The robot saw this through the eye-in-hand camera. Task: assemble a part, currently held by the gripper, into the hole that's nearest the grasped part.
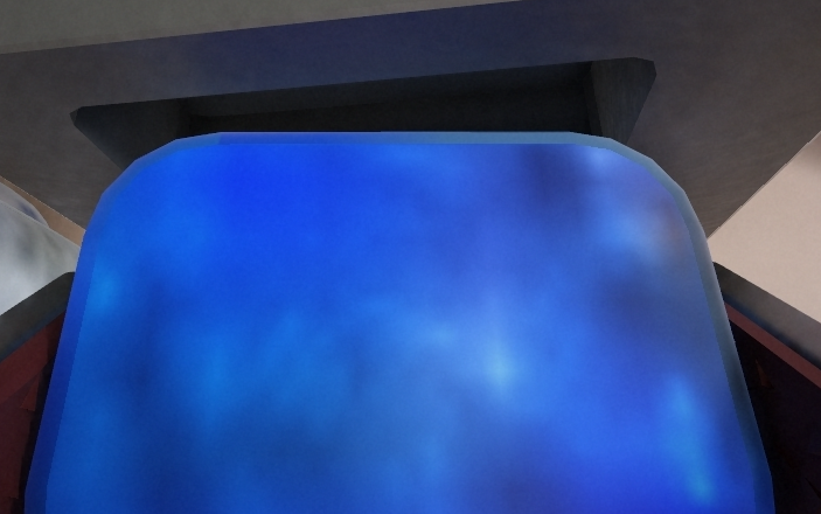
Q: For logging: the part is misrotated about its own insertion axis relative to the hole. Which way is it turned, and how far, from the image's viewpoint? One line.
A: clockwise 8 degrees
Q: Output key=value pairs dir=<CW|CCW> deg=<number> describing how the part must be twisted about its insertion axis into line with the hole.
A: dir=CCW deg=8
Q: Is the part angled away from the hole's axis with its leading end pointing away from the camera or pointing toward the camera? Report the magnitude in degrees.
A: toward, 1°
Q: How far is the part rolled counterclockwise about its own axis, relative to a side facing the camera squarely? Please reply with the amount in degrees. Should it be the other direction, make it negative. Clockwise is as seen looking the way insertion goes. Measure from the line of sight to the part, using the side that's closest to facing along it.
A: -2
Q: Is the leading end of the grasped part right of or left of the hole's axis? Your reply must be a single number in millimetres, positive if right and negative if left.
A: 3.5
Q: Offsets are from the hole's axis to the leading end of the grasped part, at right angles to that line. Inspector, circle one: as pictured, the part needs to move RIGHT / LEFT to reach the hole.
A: Left
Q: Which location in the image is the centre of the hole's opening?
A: [365, 156]
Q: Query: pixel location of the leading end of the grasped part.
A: [392, 179]
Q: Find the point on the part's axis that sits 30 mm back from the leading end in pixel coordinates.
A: [397, 419]
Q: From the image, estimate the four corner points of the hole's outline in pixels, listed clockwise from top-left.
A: [51, 109], [675, 53], [605, 191], [176, 219]
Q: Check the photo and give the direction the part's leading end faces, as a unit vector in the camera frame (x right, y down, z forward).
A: [-0.01, -0.93, 0.38]
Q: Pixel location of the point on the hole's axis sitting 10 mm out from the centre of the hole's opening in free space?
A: [365, 224]
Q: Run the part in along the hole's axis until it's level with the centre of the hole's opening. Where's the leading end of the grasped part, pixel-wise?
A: [391, 157]
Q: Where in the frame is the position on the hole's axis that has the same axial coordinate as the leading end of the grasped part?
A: [365, 178]
